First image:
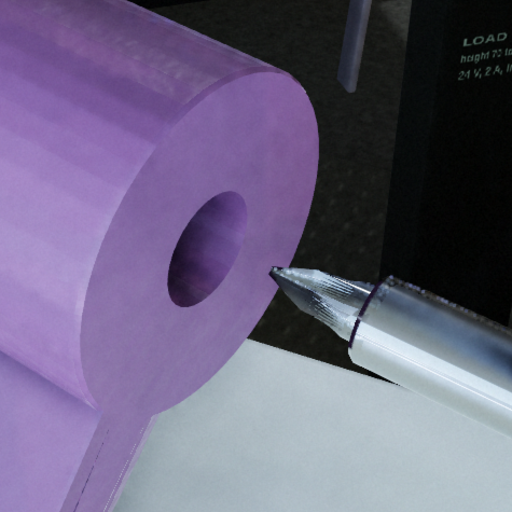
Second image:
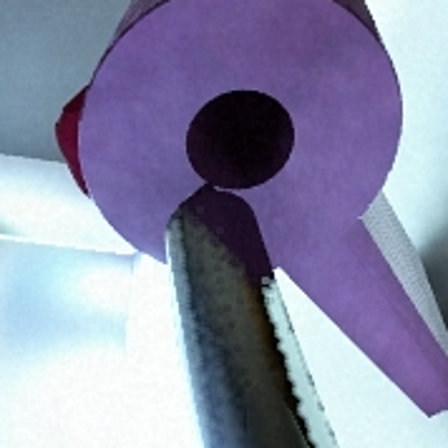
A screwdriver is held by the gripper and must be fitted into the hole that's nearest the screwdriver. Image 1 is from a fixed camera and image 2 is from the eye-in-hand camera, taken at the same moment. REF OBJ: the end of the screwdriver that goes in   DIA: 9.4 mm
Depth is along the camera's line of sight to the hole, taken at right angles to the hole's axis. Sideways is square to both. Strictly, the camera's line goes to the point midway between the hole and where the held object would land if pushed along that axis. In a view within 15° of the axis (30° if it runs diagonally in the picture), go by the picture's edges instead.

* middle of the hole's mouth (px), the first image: x=208, y=249
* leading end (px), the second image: x=203, y=188
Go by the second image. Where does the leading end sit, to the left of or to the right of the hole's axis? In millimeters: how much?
left, 4.2 mm
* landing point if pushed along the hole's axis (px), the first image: x=196, y=231
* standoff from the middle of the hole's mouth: 9.6 mm
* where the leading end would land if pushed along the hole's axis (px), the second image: x=206, y=149
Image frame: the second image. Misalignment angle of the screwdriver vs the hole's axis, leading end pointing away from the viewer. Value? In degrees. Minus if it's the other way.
6
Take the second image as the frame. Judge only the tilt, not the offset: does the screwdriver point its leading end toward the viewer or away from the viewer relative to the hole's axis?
away
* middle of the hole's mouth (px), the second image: x=240, y=141
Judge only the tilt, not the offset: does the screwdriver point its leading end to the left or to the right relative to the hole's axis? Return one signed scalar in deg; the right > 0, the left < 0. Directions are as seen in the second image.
-6
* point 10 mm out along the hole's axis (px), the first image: x=284, y=290
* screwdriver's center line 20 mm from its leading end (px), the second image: x=220, y=277
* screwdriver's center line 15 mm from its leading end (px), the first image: x=405, y=333
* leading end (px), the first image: x=271, y=270
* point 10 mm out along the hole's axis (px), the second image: x=239, y=181
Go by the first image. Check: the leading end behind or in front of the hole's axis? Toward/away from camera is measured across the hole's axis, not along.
in front
